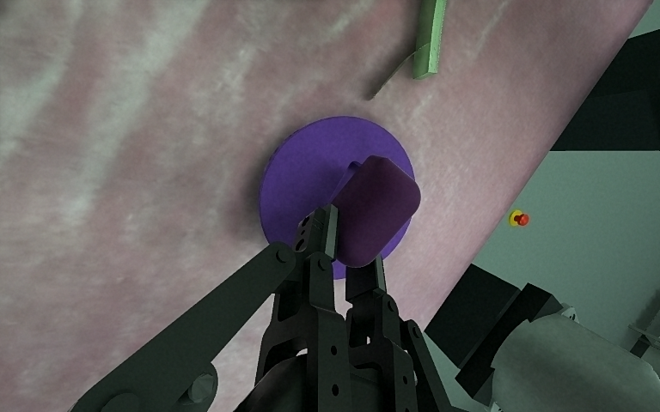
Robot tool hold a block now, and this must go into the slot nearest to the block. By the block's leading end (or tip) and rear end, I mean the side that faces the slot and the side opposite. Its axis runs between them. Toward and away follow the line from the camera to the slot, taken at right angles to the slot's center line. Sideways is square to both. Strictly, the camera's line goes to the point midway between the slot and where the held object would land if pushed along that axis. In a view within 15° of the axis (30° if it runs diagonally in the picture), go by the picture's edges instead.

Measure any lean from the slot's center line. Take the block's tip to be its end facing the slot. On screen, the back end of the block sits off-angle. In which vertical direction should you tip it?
Up

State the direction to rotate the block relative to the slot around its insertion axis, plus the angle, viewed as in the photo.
counterclockwise, 8°

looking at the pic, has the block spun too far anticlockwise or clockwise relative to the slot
clockwise

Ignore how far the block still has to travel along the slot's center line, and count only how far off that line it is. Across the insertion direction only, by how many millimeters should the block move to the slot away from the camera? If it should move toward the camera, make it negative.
+7 mm

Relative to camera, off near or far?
Near

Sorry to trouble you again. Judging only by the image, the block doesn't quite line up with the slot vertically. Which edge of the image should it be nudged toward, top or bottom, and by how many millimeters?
Bottom, 4 mm

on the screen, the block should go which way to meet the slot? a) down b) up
a
